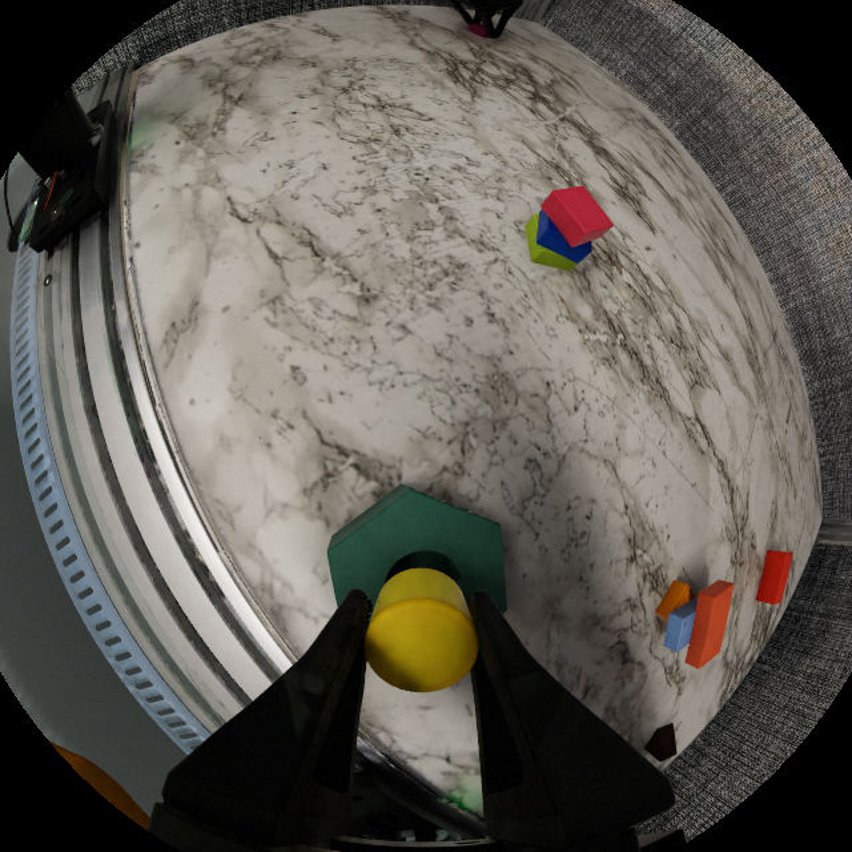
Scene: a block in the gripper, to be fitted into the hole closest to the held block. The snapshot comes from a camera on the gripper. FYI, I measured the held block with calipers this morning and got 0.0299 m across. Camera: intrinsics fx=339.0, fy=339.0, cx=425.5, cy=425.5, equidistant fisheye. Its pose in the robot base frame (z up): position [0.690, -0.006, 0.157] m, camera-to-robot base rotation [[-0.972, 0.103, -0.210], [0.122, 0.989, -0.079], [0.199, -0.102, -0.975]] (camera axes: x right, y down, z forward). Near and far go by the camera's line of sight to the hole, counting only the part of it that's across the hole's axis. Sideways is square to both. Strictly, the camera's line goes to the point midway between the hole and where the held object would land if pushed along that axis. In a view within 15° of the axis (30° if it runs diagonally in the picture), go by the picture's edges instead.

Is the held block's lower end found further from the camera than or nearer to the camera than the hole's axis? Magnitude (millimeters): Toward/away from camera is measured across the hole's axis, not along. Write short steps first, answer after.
Leading end at (421, 607), hole at (423, 587)
Gap along the axis ≈ 20.1 mm
Pushed straight in, it lands at (411, 587)
Its miss has a component of 5.2 px nearer to the camera
Scale that way ≈ 2.25 px/mm
Offset = 5.2 / 2.25 = 2.3 mm
Answer: 2.3 mm nearer
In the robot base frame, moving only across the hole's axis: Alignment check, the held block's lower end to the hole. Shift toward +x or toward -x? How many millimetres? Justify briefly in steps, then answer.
Move to the right ≈ 4.3 mm, along [-0.96, -0.29, 0.00]
Move further from the camera ≈ 2.3 mm, along [-0.29, 0.96, 0.00]
x: 4.3 × -0.96 + 2.3 × -0.29 = -4.8 mm
Answer: 4.8 mm -x
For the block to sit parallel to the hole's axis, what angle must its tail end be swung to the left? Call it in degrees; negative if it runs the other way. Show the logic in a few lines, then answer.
Leading end at (421, 607)
30 mm back along its center line: (421, 649)
If it were straight, that would be at (442, 651)
The difference has a component of 17.5 px to the left
At about 3.81 px/mm, that's 17.5 / 3.81 = 4.6 mm
Its tail end leans asin(4.6 / 30) = 9° that way, so its leading end points to the right
Answer: -9
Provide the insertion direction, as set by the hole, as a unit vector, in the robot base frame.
[0.00, 0.00, -1.00]
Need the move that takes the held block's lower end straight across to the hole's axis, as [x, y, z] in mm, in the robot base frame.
[-4.8, 1.0, 0.0]
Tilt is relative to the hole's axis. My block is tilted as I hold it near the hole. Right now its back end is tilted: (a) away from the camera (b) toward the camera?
b
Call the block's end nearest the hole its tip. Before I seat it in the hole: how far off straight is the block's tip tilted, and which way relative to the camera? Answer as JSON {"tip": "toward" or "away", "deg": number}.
{"tip": "away", "deg": 6}
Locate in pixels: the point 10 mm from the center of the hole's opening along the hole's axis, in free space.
(428, 596)
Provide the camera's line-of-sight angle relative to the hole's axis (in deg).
24
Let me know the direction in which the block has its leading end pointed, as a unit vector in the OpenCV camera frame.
[-0.02, 0.14, 0.99]
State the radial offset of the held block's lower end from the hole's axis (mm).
4.9
